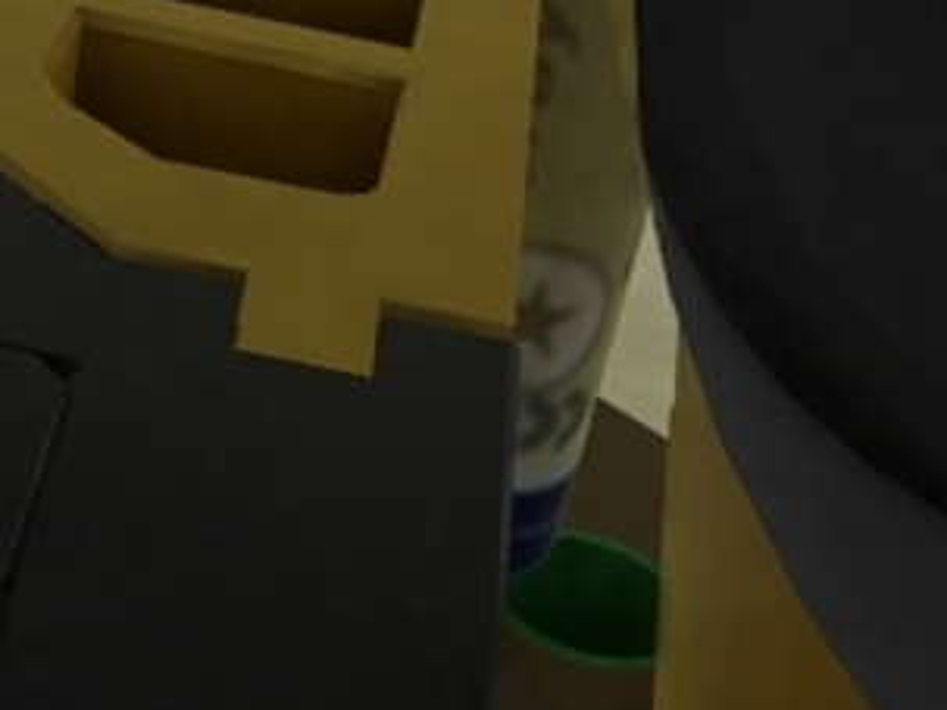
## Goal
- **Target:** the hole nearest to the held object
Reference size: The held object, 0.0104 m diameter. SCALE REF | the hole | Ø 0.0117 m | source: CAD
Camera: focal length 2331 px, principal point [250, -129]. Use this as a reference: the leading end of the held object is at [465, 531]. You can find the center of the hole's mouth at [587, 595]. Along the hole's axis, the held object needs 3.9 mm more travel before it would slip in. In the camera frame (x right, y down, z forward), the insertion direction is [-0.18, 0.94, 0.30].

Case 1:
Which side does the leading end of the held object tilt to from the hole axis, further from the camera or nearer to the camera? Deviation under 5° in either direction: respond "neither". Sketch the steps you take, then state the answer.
If it were straight, the held object would be seen about 58° from end-on
It's seen about 50° from end-on
Its back end leans 58 - 50 = 8° nearer to the camera, so its leading end points further from the camera
Answer: further

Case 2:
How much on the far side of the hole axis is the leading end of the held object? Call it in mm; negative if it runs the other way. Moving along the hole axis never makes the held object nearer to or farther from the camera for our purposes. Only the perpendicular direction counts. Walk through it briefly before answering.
Leading end at [465, 531], hole at [587, 595]
Gap along the axis ≈ 3.9 mm
Pushed straight in, it lands at [451, 587]
Its miss has a component of 32.9 px nearer to the camera
Scale that way ≈ 9.39 px/mm
Offset = 32.9 / 9.39 = 3.5 mm
Answer: -3.5
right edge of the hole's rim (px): [683, 624]
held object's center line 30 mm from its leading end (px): [576, 102]
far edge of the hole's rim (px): [597, 544]
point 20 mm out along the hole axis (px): [665, 302]
